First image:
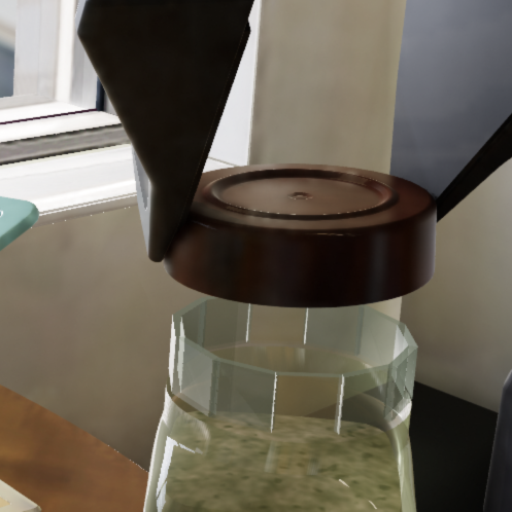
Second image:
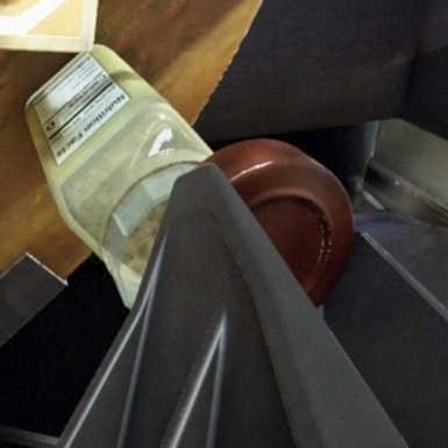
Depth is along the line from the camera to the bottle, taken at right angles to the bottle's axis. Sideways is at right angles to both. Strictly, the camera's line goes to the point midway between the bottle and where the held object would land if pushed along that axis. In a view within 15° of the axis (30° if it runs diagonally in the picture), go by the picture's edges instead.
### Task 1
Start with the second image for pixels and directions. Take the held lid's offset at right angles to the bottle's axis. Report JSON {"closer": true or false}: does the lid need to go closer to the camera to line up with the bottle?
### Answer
{"closer": false}
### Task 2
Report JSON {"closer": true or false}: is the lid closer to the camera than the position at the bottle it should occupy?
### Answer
{"closer": true}
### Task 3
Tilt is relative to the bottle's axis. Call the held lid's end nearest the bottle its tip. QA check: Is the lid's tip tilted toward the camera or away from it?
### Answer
The tip is tilted 4° away from the camera.
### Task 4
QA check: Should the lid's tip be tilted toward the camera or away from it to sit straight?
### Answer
The tip should be tilted 4° toward the camera.
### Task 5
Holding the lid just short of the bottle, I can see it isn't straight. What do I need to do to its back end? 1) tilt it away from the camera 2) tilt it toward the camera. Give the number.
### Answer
1
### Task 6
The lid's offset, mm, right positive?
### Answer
14 mm
